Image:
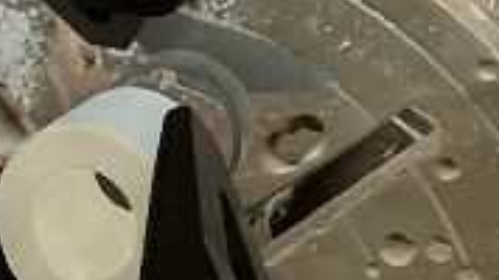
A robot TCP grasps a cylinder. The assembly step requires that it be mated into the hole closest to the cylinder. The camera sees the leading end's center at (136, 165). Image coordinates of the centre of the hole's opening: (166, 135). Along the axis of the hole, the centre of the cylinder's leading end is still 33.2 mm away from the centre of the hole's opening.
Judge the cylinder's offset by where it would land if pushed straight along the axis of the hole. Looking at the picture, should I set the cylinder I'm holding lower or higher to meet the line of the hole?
lower
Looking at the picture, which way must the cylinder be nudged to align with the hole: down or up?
Down
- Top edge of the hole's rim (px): (166, 69)
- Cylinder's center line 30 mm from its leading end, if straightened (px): (85, 221)
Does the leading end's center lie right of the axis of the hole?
Yes
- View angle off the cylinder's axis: 25°
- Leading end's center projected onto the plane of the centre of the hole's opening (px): (173, 125)
